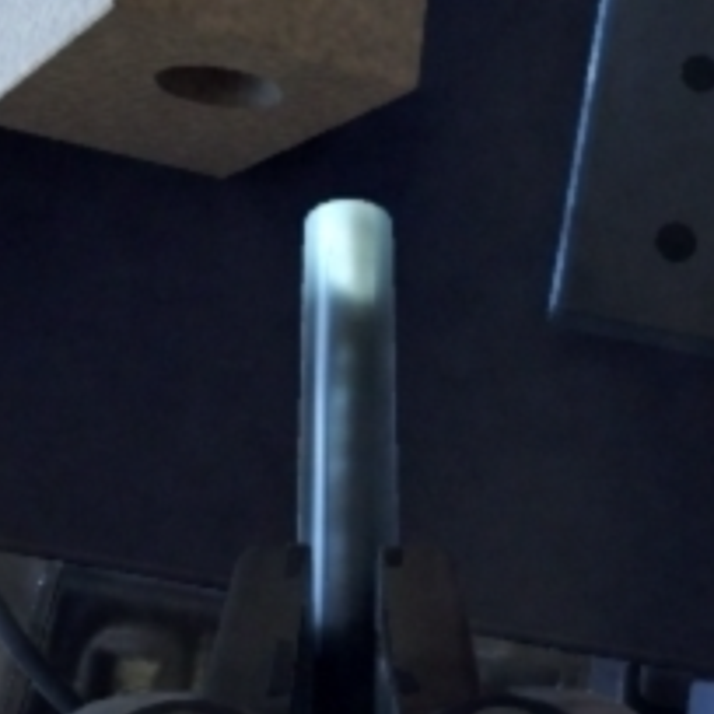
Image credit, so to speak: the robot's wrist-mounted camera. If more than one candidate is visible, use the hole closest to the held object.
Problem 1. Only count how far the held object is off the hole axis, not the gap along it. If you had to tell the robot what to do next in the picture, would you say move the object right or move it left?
I'd say move it left.

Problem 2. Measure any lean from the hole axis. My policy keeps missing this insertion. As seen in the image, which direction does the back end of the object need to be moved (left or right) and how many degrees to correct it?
Left, 4.2 degrees

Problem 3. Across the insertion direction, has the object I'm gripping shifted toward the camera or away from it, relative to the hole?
It has shifted toward the camera.

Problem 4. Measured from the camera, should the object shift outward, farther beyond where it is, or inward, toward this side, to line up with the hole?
Outward

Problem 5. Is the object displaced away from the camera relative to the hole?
No

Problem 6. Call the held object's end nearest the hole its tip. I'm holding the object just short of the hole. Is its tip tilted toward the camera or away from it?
Away from the camera.

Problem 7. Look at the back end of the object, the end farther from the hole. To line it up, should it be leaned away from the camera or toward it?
Away
